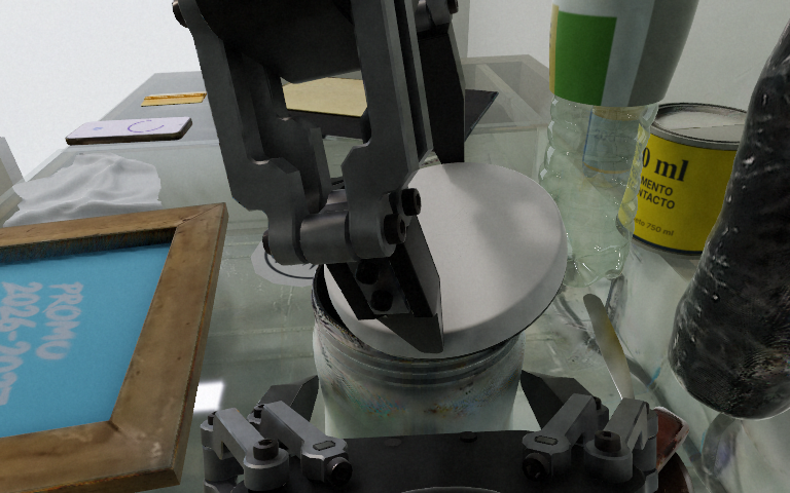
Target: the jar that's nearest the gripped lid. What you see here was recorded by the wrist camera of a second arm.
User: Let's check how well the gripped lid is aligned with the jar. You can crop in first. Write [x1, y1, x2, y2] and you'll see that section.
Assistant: [270, 23, 740, 493]
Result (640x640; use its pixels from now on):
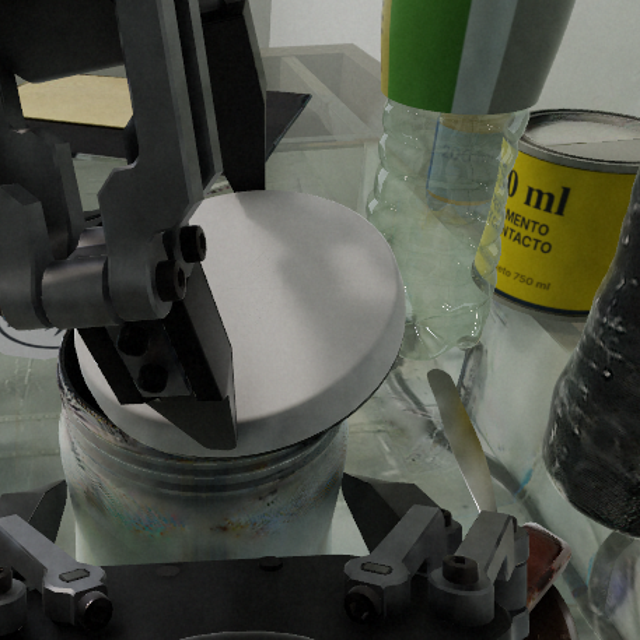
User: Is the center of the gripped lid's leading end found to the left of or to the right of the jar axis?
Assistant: Right
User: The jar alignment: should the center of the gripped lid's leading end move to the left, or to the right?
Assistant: Left
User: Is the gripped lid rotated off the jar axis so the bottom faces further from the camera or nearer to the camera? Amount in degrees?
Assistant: 12° further
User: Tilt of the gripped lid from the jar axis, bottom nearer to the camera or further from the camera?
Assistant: Further
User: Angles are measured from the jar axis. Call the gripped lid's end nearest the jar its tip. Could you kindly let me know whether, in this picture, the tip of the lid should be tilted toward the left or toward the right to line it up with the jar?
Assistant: The tip should be tilted toward the left.
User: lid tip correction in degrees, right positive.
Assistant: -13
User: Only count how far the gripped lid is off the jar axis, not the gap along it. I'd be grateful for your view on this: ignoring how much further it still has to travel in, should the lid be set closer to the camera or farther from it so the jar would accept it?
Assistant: farther
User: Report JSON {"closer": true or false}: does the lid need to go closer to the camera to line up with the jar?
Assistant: {"closer": false}
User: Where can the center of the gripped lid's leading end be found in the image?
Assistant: (237, 321)
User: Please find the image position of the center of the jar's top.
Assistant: (202, 342)
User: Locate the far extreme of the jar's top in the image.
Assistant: (205, 270)
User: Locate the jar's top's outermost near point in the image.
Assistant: (197, 445)
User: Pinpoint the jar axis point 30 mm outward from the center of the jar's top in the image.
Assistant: (202, 253)
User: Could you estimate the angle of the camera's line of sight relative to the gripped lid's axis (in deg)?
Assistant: 45
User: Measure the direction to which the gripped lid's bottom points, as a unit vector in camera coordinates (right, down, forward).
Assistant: [0.26, 0.69, 0.67]
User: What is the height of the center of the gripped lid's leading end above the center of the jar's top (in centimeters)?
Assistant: 1.38
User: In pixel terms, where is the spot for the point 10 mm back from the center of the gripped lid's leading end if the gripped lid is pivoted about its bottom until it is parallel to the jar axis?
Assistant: (238, 290)
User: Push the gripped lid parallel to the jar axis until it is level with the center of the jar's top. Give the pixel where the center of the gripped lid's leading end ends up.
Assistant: (235, 361)
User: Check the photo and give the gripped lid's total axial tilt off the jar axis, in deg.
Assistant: 18
